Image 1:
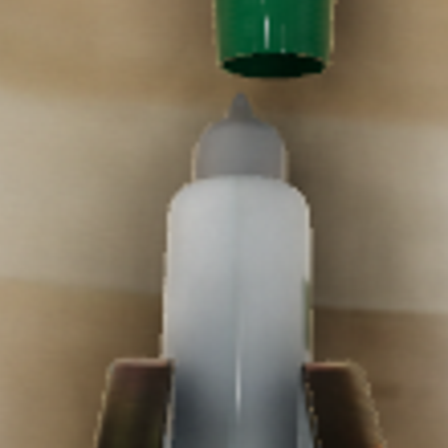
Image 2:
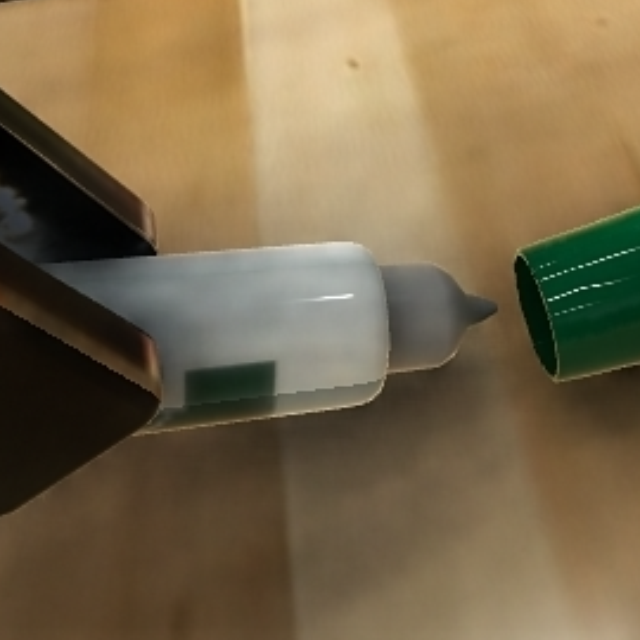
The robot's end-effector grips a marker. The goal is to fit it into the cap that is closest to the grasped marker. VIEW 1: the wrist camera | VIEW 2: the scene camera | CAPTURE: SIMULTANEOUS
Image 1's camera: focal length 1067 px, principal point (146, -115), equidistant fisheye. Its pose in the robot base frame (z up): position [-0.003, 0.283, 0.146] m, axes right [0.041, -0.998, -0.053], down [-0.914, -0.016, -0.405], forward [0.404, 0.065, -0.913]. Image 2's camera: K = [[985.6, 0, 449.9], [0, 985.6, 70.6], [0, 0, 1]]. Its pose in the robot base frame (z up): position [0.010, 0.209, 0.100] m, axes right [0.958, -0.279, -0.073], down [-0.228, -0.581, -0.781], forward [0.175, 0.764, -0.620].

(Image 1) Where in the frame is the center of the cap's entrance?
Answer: (273, 66)

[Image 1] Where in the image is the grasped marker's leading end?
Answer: (240, 94)

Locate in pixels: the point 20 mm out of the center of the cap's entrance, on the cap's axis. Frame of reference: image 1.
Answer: (271, 217)

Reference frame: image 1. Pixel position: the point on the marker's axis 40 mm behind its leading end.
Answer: (235, 391)

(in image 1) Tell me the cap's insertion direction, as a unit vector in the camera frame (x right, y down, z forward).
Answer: [0.04, -0.92, 0.40]

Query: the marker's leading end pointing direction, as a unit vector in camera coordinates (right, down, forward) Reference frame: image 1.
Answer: [0.05, -0.78, 0.63]

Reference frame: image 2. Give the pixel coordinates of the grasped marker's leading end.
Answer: (496, 307)

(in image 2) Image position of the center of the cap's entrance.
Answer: (535, 315)

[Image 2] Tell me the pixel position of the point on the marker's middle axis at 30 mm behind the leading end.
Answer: (234, 333)

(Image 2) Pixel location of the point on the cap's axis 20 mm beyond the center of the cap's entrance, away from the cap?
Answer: (361, 365)

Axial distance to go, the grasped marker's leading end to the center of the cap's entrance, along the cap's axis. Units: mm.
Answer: 3.3 mm

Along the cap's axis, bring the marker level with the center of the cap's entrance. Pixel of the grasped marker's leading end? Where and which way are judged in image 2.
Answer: (523, 299)

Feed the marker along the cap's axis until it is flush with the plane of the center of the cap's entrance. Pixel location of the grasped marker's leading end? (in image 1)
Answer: (240, 70)

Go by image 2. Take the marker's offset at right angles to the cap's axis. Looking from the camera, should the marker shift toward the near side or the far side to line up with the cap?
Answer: Near side

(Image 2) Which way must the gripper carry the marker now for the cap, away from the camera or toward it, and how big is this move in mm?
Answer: Toward the camera, 4.4 mm.

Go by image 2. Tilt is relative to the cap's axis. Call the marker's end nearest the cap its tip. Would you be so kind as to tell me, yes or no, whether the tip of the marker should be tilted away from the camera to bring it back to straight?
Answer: No

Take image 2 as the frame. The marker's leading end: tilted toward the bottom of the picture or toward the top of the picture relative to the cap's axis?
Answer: down
